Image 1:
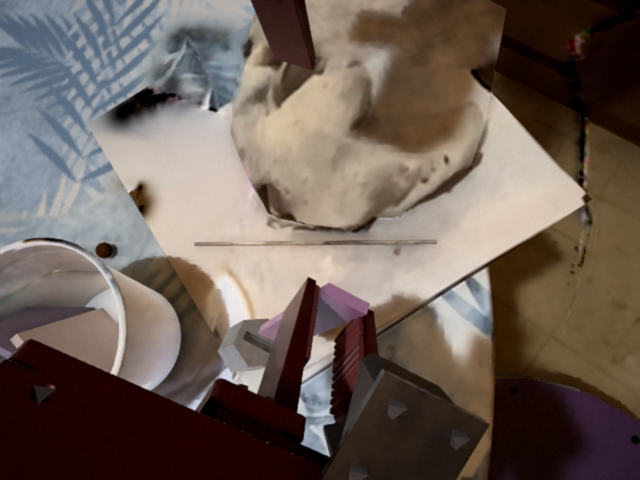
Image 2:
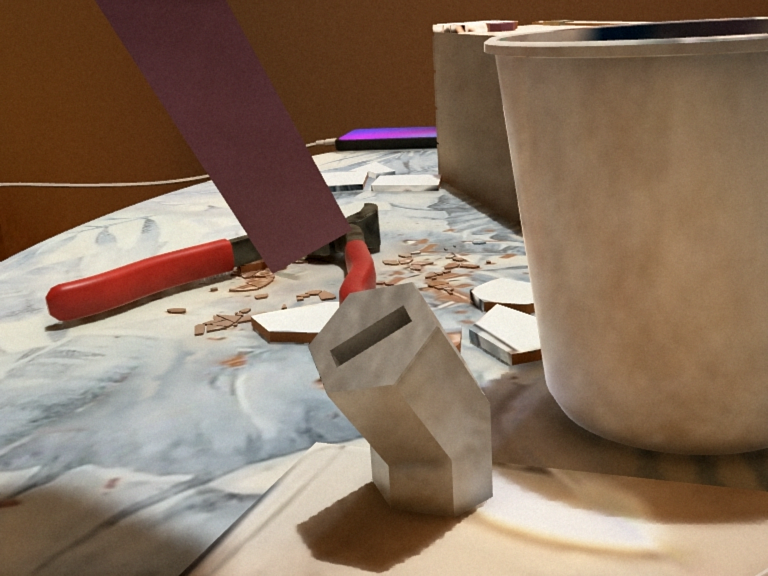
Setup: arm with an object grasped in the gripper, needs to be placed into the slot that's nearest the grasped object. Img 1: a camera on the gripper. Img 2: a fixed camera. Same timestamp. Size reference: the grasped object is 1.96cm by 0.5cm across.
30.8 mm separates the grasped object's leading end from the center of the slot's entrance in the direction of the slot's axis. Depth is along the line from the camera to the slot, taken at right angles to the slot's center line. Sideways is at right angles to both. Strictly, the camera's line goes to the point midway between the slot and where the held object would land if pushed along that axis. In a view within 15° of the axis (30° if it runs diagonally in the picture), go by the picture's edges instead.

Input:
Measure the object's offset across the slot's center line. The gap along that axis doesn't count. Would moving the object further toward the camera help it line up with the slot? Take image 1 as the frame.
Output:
No
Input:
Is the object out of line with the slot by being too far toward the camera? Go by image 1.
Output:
Yes
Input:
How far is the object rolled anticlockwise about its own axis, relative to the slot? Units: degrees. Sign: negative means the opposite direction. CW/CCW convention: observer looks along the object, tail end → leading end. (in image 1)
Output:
1
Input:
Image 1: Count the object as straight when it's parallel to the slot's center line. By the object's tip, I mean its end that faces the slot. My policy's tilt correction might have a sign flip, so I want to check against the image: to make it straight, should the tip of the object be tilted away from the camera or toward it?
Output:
The tip should be tilted toward the camera.
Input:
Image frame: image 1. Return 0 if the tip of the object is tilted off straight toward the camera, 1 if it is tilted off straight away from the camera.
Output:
1
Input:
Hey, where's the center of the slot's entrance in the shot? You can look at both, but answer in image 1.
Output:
[258, 342]
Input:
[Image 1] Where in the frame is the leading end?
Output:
[274, 336]
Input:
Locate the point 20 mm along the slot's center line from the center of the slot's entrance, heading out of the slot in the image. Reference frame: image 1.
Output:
[269, 337]
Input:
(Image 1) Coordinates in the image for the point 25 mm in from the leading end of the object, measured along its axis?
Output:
[287, 329]
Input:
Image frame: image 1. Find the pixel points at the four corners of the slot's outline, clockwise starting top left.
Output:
[246, 330], [274, 344], [270, 353], [242, 339]
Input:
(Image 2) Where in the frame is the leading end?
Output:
[309, 246]
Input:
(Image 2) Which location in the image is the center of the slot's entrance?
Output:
[370, 336]
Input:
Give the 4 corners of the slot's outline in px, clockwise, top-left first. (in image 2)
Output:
[329, 350], [403, 305], [412, 321], [336, 367]
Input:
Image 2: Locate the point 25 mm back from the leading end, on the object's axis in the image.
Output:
[256, 157]
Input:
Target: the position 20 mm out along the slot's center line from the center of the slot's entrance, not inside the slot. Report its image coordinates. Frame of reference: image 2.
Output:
[331, 284]
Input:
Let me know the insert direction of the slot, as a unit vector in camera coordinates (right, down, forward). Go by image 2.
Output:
[0.43, 0.61, 0.66]
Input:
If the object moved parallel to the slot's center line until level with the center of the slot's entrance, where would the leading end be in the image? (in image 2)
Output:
[371, 329]
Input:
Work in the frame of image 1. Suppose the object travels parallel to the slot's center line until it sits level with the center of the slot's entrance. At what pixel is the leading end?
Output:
[256, 344]
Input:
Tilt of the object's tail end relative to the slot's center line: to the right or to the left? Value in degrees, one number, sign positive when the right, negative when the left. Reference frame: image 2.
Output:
5
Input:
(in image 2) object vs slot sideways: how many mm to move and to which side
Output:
1 mm, left
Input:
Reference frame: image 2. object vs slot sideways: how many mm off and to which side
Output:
1 mm, right
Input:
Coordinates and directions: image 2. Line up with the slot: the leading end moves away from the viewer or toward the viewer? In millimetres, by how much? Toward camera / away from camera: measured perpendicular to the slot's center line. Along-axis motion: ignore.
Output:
2 mm toward
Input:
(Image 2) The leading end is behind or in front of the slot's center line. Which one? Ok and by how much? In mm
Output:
2 mm behind
